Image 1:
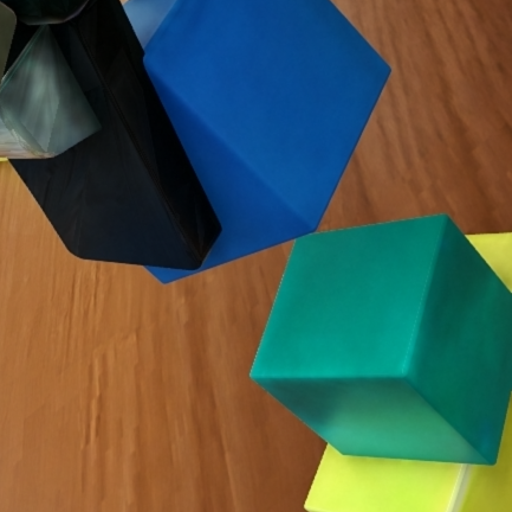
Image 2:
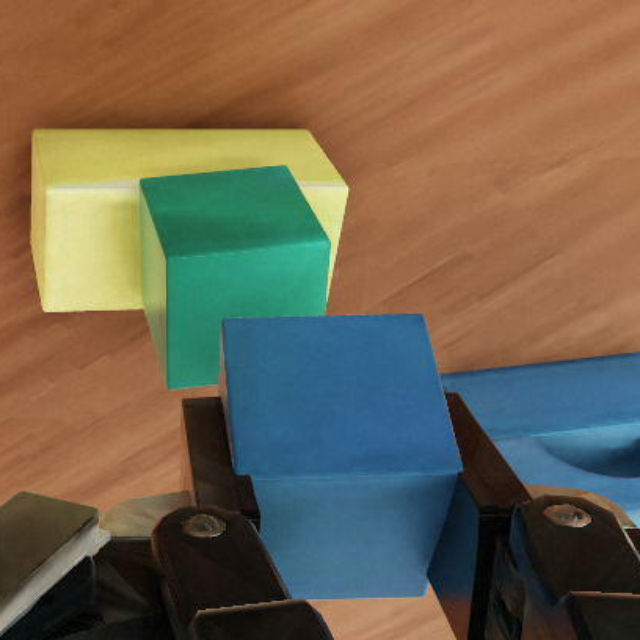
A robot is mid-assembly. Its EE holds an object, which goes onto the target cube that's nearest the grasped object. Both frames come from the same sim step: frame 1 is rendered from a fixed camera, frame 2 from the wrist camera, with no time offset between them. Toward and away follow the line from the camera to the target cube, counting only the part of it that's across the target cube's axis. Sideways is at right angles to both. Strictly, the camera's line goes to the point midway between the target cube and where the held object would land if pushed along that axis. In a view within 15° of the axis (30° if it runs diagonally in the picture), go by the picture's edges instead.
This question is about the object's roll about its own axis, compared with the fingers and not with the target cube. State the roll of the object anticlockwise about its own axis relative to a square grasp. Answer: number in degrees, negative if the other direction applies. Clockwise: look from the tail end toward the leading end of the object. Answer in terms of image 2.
1
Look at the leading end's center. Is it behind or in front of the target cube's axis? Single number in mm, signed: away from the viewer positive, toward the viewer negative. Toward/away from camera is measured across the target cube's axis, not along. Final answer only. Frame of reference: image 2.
-7.4
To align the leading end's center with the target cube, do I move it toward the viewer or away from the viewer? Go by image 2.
away
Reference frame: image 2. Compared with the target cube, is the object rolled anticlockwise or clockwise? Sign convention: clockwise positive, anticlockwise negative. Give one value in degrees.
-1
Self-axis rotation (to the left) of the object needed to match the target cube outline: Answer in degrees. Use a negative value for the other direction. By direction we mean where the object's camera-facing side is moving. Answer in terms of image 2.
-1
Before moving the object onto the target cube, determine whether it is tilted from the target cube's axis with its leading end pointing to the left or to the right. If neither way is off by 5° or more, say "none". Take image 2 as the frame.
right
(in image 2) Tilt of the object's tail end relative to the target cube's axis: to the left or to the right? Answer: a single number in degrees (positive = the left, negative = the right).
12
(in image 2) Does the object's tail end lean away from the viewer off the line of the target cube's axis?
yes
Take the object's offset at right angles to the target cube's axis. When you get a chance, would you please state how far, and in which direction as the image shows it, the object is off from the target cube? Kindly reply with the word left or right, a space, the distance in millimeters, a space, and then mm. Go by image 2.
right 5.4 mm
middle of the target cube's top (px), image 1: [343, 297]
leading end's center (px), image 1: [273, 183]
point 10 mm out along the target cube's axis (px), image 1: [309, 263]
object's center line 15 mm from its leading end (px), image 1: [196, 108]
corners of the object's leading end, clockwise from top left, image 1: [240, 146], [395, 68], [318, 233], [163, 287]
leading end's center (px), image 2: [312, 383]
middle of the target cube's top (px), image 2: [247, 319]
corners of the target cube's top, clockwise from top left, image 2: [165, 257], [334, 240], [321, 375], [166, 393]
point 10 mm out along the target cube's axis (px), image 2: [261, 351]
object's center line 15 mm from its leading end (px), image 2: [325, 462]
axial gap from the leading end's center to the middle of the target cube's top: 31.4 mm
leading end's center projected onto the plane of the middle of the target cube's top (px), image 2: [262, 275]
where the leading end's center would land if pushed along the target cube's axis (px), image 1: [390, 305]
